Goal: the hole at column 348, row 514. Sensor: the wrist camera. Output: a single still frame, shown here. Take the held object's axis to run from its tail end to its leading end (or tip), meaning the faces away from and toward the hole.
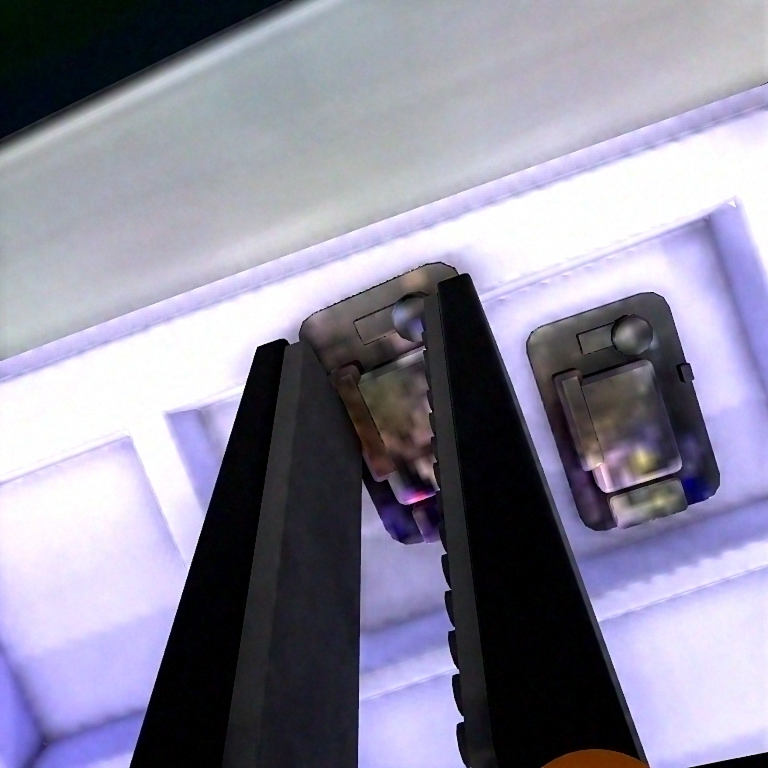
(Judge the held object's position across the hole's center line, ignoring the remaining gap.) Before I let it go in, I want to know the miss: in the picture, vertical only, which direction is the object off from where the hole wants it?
Up
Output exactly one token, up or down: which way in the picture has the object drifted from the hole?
up
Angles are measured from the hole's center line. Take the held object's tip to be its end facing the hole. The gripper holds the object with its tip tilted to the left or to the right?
The tip is tilted to the right.
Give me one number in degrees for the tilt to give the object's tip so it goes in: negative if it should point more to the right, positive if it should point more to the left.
+3.9°
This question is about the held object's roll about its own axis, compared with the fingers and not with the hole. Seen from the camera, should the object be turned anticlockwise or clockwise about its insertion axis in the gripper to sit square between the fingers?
Clockwise
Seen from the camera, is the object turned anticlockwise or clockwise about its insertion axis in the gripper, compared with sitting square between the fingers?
Anticlockwise
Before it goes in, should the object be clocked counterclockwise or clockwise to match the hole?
clockwise
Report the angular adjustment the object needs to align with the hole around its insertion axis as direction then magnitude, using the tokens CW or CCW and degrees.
CW 2.6
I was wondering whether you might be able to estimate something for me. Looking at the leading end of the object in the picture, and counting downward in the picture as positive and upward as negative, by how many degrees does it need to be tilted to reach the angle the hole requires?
+6.9°
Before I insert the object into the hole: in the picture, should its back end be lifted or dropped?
Lifted
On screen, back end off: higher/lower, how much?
Lower, 6.9°
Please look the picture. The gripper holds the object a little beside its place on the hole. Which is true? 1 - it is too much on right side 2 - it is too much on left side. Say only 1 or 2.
1
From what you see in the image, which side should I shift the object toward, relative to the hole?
The left
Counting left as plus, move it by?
12.7 mm
